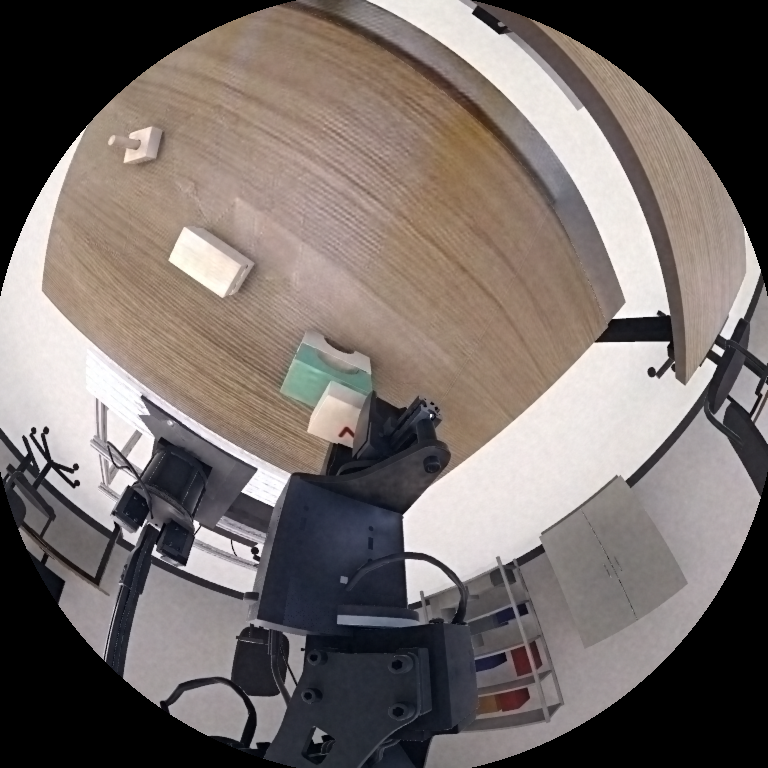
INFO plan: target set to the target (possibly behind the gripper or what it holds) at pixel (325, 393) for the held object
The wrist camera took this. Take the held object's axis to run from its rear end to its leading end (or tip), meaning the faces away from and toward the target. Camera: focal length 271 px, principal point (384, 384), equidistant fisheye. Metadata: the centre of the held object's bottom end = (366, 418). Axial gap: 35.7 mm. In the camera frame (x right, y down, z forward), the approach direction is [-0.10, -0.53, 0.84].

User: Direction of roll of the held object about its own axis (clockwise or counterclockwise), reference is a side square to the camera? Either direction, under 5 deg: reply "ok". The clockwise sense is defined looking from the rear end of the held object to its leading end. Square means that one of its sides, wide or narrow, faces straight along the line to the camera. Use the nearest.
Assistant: Clockwise
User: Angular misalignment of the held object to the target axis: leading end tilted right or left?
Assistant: Right
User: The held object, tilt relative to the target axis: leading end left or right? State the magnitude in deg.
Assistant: 3 deg right
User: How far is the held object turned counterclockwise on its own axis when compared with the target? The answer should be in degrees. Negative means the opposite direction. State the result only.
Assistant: 0
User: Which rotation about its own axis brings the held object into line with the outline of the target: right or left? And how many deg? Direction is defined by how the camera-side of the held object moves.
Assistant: 0 deg
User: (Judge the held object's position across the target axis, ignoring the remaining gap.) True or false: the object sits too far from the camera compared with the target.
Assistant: False
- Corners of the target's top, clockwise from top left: (294, 358), (373, 394), (353, 424), (278, 392)
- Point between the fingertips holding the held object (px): (369, 424)
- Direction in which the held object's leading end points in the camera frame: [-0.05, -0.54, 0.84]
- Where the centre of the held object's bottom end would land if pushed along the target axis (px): (364, 386)
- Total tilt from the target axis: 3 deg
